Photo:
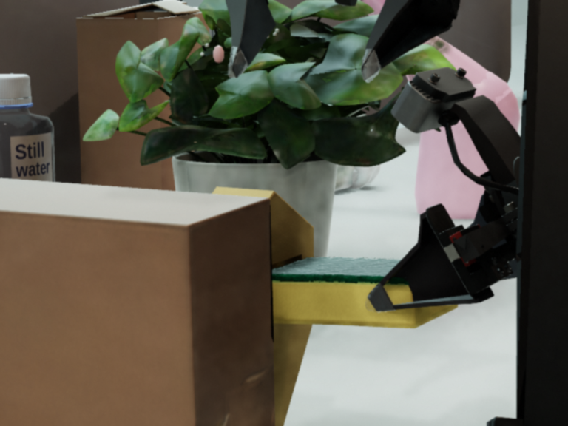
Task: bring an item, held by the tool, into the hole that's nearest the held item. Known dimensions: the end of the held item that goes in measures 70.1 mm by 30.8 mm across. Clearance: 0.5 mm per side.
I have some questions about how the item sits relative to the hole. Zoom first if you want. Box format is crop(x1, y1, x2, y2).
crop(200, 196, 430, 426)
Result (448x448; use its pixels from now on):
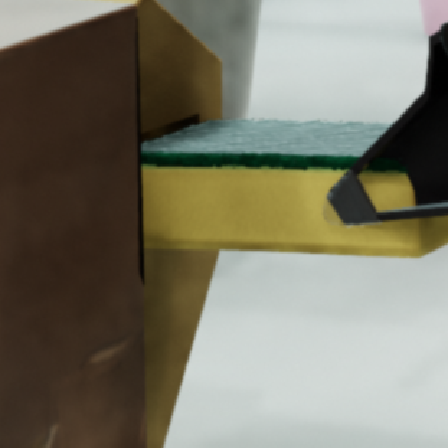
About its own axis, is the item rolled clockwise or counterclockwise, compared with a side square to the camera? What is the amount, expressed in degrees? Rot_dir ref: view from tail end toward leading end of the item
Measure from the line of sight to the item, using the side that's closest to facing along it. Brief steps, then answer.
Across its leading end, its midline runs from [161, 132] to [166, 226]
Square to the camera, that would run from [165, 131] to [162, 226]
So it's rolled about 10° counterclockwise
=> 10 degrees counterclockwise
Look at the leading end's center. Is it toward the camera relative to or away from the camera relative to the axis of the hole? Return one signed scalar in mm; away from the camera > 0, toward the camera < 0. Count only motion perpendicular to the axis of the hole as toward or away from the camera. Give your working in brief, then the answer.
Leading end at [164, 179], hole at [147, 180]
Gap along the axis ≈ 3.7 mm
Pushed straight in, it lands at [153, 178]
Its miss has a component of 5.6 px away from the camera
Scale that way ≈ 1.47 px/mm
Offset = 5.6 / 1.47 = 3.8 mm
=> 3.8
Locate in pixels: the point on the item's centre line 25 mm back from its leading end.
[234, 181]
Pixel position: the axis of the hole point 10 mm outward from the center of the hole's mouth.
[175, 183]
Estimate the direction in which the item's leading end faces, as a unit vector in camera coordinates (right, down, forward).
[-0.89, 0.00, 0.46]
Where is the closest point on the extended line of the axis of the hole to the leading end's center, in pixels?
[158, 181]
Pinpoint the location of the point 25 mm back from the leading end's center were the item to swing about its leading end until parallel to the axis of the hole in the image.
[234, 186]
